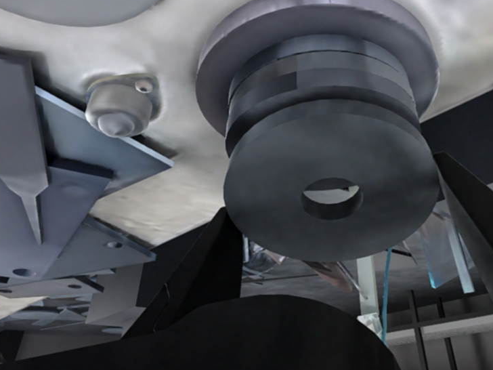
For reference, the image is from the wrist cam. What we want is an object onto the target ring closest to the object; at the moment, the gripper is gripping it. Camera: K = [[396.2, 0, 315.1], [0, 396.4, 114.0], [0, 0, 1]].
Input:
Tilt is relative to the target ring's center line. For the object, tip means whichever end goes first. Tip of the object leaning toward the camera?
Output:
No
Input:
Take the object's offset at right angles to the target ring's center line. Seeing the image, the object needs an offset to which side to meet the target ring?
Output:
The left
